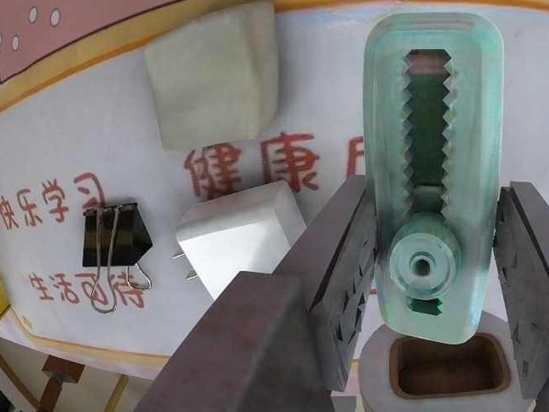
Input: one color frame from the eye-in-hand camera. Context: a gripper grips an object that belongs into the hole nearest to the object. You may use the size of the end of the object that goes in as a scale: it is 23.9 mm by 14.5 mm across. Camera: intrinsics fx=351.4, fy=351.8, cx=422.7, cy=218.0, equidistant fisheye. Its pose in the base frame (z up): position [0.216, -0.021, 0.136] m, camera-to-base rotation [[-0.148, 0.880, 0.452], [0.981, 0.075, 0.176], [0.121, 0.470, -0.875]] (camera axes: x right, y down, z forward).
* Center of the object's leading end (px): [432, 327]
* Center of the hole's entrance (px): [449, 363]
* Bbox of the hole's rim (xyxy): [396, 335, 503, 395]
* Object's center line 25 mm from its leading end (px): [433, 243]
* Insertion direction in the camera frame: [0.00, 0.88, 0.47]
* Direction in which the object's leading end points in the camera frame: [0.00, 0.88, 0.48]
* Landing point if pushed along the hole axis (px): [430, 363]
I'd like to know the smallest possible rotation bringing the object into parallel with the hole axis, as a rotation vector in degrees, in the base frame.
[0, -1, 0]
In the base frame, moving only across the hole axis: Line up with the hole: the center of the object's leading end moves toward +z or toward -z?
+z
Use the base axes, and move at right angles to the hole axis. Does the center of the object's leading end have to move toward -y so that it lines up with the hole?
No
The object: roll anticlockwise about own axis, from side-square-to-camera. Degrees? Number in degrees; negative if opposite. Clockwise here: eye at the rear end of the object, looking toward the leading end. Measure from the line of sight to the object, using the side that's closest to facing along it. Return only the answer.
-12.6
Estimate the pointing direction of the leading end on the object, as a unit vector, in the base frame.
[0.99, 0.15, -0.01]
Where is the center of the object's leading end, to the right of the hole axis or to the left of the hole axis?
Left
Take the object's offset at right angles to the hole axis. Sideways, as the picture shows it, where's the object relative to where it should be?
Too far left
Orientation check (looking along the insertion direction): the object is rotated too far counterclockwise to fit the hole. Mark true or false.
False
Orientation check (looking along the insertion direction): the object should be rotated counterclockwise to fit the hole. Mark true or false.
True
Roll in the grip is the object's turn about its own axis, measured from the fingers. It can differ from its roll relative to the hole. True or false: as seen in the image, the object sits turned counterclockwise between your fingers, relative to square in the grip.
False
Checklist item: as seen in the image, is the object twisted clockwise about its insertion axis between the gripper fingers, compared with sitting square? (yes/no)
Yes
